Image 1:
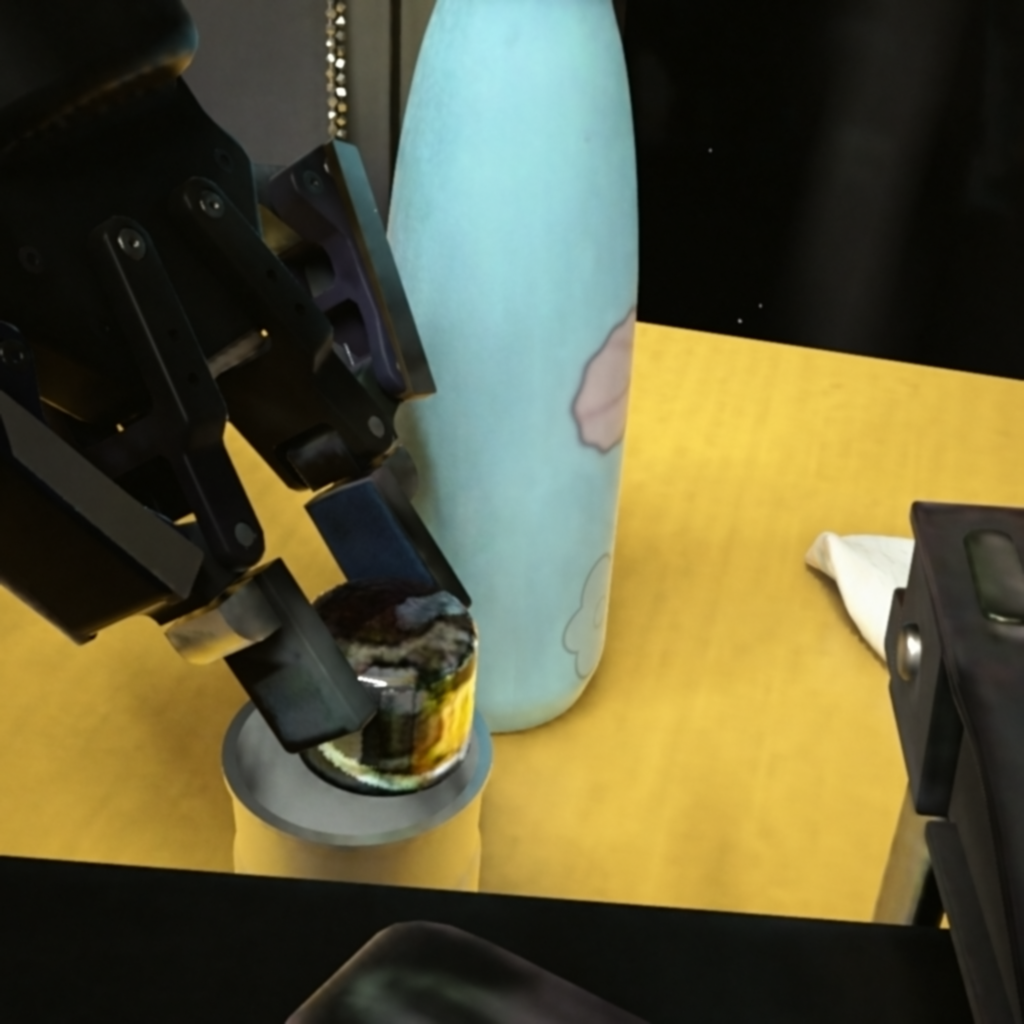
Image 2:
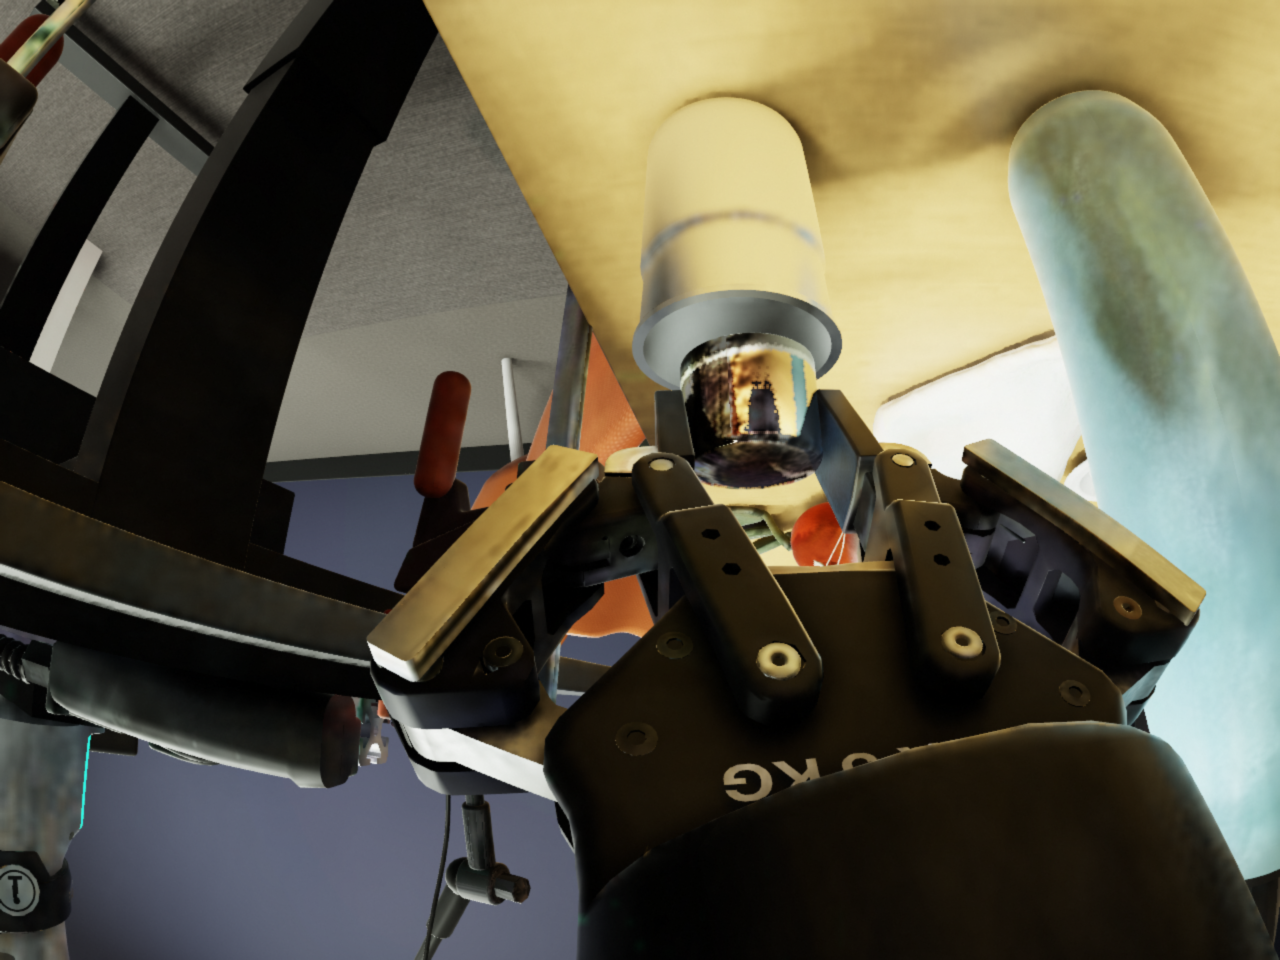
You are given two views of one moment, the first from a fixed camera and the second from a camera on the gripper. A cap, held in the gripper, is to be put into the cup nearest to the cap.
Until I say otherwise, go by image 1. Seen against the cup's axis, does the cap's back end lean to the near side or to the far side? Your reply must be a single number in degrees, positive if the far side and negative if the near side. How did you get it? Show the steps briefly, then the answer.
If it were straight, the cap would be seen about 48° from end-on
It's seen about 49° from end-on
Its back end leans 49 - 48 = 1° to the far side, so its leading end points to the near side
Answer: 1
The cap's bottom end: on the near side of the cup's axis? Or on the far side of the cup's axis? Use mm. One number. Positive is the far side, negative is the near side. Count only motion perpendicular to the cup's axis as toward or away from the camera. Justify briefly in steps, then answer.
Image 1: leading end at (383, 738), cup at (358, 750)
Image 2: leading end at (747, 366), cup at (737, 349)
Let g be the gap along the axis, d the offset away from image 1's camera, and s the offset to the right in image 1
s ≈ 5.3 mm
In image 1 it looks 2.5 mm out along the axis: 0.74 g + 0.67 d - 0.01 s = 2.5
In image 2 it looks 4.8 mm out along the axis: 0.85 g - 0.18 d + 0.49 s = 4.8
Solving: g = 2.8 mm, d = 0.8 mm
Answer: 0.8
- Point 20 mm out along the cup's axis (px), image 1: (357, 678)
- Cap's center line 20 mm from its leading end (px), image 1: (384, 665)
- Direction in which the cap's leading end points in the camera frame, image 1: [-0.05, 0.83, 0.55]
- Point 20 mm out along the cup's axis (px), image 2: (739, 415)
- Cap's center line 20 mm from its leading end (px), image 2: (750, 431)
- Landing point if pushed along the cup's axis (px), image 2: (746, 358)
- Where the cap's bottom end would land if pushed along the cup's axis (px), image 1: (383, 748)
